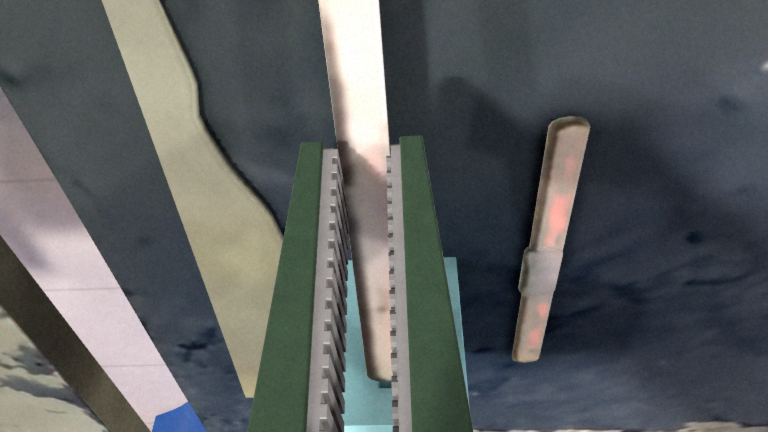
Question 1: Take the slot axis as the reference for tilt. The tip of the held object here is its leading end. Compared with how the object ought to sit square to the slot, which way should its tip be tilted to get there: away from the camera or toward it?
Away from the camera
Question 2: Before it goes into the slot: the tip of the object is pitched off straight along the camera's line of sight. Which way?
Toward the lens
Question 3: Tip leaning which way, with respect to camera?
Toward the camera.
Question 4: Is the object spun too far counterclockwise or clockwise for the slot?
Counterclockwise
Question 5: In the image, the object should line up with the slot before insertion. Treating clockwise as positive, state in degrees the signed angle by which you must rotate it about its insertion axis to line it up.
+3°
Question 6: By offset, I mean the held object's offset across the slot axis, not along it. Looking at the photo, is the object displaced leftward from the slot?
Yes
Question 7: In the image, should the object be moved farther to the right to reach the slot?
Yes
